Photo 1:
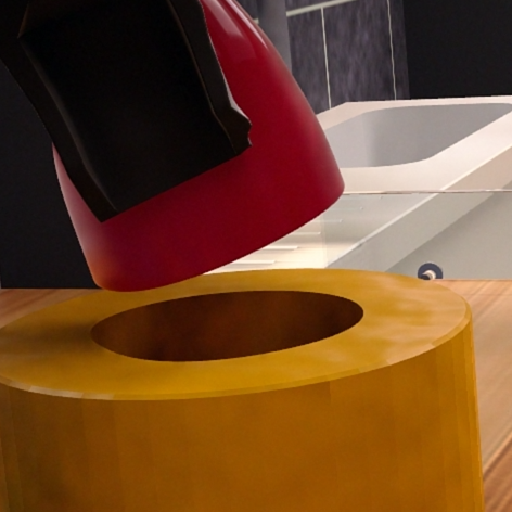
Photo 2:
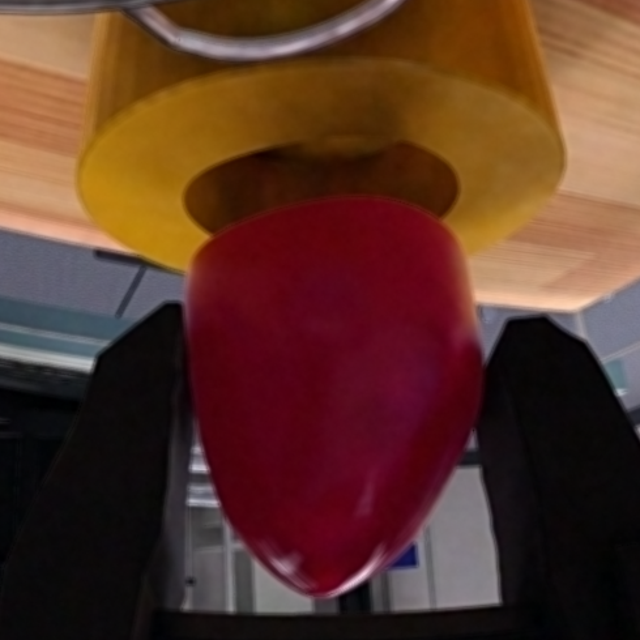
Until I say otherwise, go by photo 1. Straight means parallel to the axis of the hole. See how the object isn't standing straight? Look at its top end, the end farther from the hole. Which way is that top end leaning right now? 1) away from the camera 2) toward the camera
2

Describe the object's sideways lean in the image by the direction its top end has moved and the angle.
Left, 16.7°

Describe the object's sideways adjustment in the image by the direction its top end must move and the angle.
Right, 16.7°
